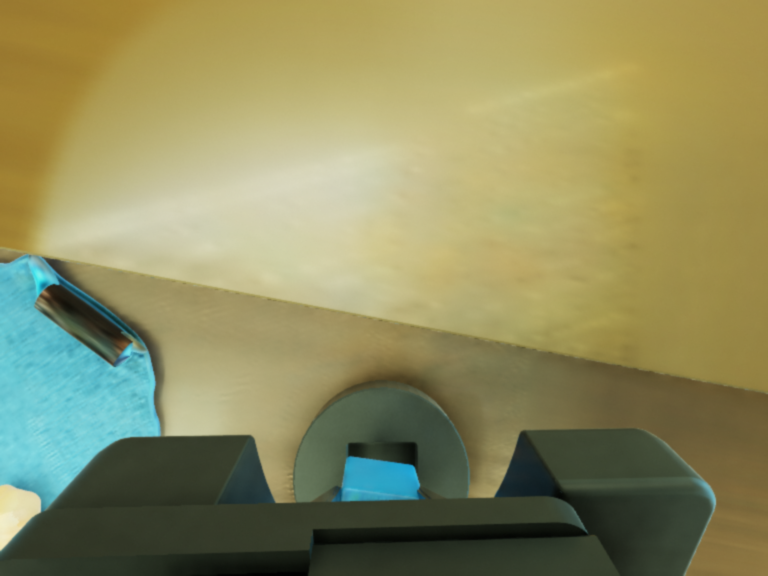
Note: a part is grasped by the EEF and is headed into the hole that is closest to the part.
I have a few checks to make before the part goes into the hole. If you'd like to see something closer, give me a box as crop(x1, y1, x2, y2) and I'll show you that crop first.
crop(260, 390, 440, 570)
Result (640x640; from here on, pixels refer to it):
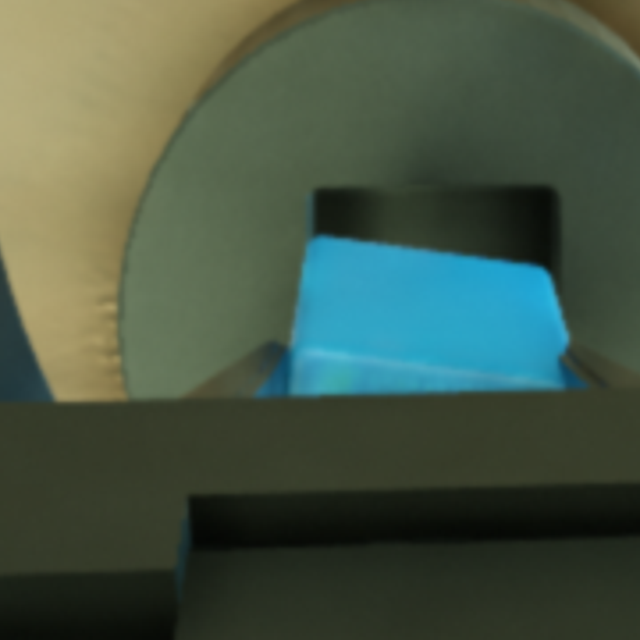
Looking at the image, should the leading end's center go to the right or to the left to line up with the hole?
Right
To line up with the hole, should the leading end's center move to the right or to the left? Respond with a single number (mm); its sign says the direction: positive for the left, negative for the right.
-2.7
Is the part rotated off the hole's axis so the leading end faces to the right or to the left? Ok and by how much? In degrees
1° left
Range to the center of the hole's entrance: 19.4 cm
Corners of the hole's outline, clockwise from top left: (306, 187), (560, 185), (561, 438), (304, 441)
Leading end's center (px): (412, 367)
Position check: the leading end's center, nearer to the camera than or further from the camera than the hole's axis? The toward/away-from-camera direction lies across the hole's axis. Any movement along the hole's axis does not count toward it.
Nearer
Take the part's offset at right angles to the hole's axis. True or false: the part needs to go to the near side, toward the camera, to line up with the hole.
False
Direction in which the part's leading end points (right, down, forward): [-0.04, 0.07, 1.00]
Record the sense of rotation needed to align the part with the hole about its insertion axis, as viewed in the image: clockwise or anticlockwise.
anticlockwise
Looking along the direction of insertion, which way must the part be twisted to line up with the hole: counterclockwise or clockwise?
counterclockwise
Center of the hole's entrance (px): (433, 312)
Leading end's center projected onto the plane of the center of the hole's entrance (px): (412, 301)
